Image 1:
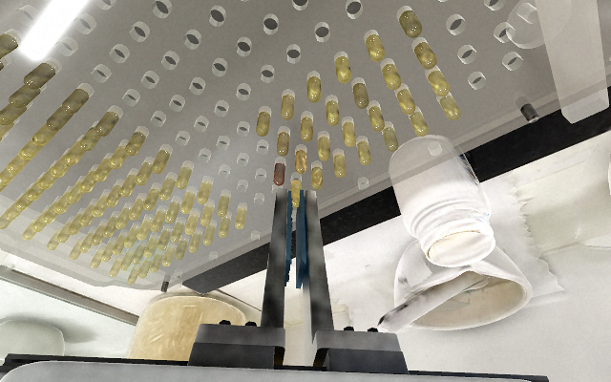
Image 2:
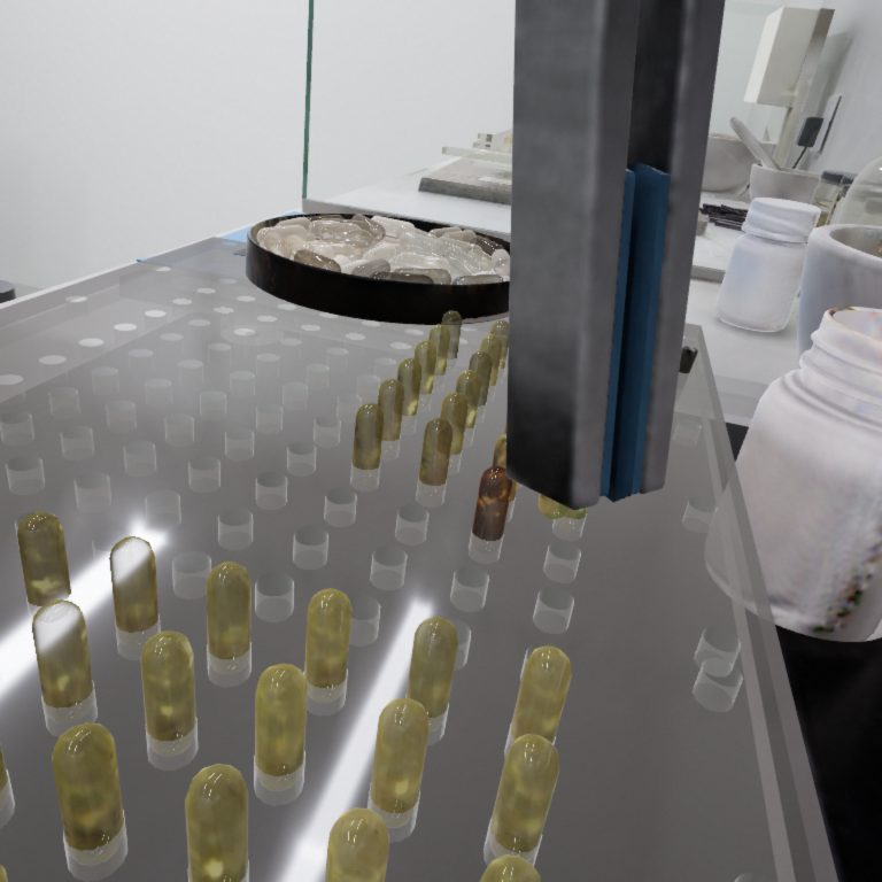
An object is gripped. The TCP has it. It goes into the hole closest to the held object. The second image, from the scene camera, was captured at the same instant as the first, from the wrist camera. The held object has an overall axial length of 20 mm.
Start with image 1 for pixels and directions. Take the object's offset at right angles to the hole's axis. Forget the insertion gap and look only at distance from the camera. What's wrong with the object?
Too close to the camera.
